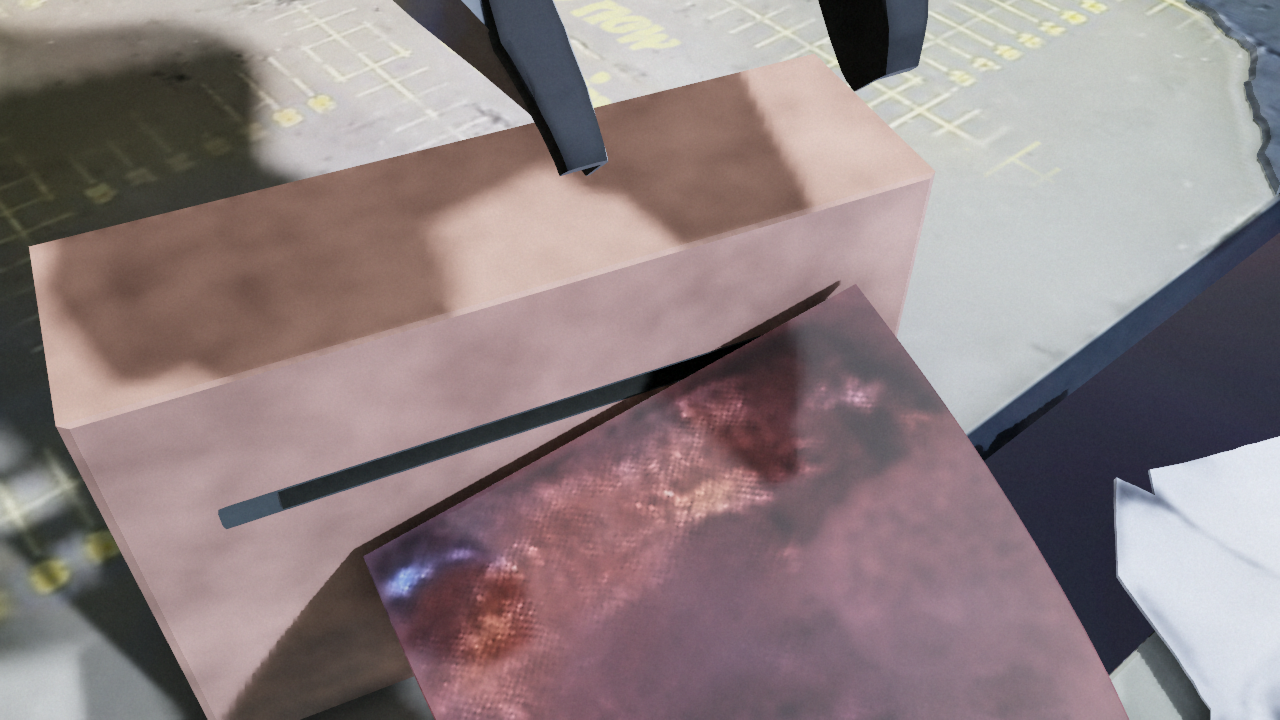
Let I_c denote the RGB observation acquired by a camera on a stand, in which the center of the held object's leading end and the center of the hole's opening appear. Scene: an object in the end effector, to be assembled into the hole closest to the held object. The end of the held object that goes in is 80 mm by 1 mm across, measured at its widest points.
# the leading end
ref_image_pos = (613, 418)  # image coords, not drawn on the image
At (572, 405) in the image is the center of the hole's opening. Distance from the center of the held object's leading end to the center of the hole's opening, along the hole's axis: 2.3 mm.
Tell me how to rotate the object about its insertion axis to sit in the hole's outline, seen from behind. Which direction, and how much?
Clockwise, 17.2 degrees

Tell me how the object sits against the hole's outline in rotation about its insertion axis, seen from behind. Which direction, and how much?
Counterclockwise, 17.2 degrees

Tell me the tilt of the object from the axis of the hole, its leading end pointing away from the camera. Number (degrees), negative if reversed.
0.3

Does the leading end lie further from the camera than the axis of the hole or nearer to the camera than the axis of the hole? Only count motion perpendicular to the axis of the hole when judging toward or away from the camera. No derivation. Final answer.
Further

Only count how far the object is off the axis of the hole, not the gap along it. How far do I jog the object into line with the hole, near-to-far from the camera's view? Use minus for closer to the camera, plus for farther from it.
-4.2 mm
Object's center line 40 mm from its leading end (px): (745, 643)
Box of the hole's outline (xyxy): [275, 314, 827, 509]
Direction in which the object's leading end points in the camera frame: [-0.41, -0.65, 0.64]
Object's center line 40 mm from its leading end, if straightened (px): (745, 644)
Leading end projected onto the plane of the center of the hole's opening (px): (607, 407)
